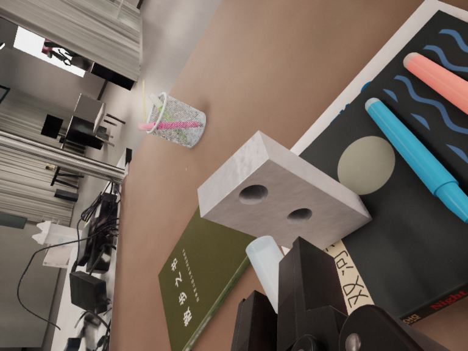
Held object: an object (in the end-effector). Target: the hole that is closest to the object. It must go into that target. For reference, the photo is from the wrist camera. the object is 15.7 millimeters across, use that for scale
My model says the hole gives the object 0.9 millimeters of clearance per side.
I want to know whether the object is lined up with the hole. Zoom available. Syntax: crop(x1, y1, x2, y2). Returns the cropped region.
crop(170, 150, 330, 310)
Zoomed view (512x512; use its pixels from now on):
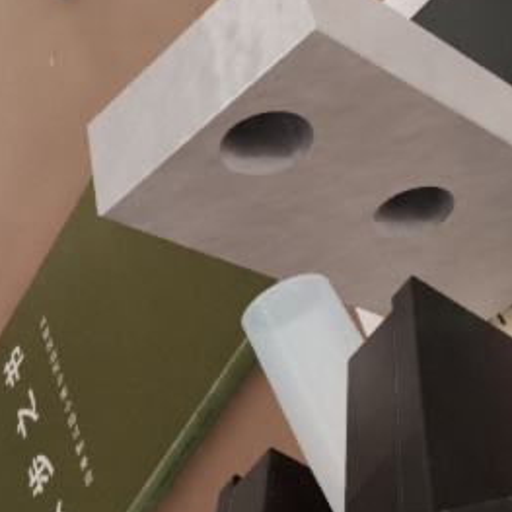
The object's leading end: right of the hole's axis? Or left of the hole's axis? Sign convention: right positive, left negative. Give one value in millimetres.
-3.9
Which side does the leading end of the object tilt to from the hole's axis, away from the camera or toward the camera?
toward
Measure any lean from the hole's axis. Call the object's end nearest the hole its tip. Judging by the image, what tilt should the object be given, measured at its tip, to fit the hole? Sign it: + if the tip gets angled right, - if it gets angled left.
12°
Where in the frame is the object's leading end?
(285, 304)
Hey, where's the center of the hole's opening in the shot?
(266, 144)
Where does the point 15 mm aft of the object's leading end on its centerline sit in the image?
(330, 387)
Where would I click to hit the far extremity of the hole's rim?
(273, 172)
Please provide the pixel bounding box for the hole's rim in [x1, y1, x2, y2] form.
[219, 111, 313, 174]
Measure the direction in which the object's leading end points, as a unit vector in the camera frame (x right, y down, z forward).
[-0.39, -0.68, 0.63]
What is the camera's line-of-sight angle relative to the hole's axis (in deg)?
52°
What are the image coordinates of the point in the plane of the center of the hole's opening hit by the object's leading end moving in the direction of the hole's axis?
(245, 151)
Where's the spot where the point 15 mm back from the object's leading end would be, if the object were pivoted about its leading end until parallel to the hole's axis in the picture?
(309, 392)
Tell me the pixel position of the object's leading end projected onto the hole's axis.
(309, 296)
